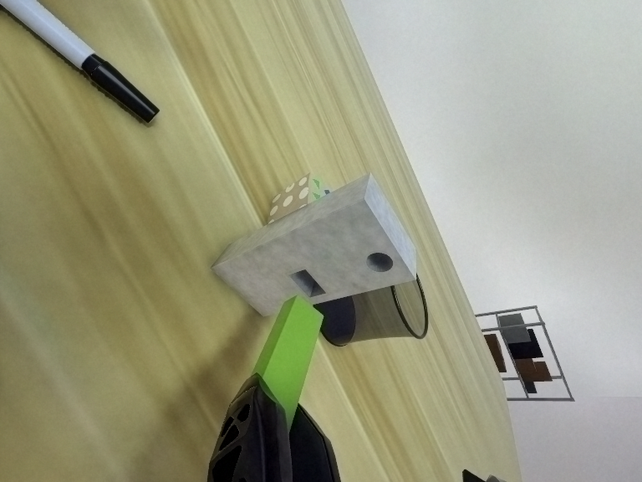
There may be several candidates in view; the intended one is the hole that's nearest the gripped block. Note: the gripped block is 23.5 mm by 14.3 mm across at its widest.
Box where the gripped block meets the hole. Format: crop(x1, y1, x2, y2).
crop(190, 240, 390, 440)
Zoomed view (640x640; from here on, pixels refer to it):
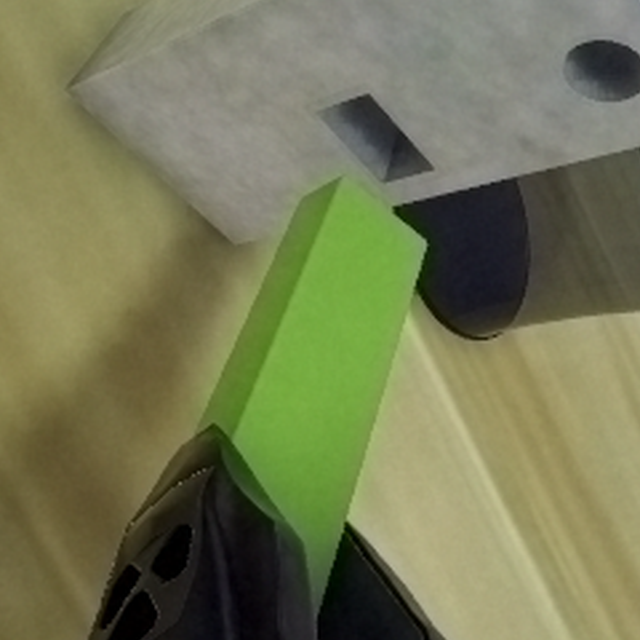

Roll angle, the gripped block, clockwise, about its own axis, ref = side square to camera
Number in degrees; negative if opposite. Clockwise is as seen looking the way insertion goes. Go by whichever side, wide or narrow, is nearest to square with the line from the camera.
29

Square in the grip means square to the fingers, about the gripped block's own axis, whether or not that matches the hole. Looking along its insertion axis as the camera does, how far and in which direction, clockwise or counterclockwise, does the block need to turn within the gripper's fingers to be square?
It needs to turn 12° clockwise in the fingers.

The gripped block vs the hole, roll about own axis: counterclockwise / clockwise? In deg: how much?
Counterclockwise, 11°

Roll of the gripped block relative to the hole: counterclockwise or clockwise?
Counterclockwise

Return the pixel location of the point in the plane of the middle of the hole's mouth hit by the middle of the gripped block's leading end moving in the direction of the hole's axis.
x=387, y=154

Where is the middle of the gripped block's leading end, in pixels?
x=364, y=218

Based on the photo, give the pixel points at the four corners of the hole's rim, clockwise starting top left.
x=314, y=111, x=368, y=93, x=436, y=169, x=381, y=184

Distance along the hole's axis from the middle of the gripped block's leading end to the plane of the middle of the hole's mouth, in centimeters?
1.67 cm

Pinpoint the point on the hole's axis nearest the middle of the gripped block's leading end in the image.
x=351, y=204

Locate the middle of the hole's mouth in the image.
x=375, y=140

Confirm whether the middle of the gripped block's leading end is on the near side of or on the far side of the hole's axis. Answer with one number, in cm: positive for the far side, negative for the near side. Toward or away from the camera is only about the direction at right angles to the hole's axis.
0.30

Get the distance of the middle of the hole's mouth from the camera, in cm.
18.3 cm

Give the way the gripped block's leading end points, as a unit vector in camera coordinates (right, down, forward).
[0.25, -0.61, 0.75]
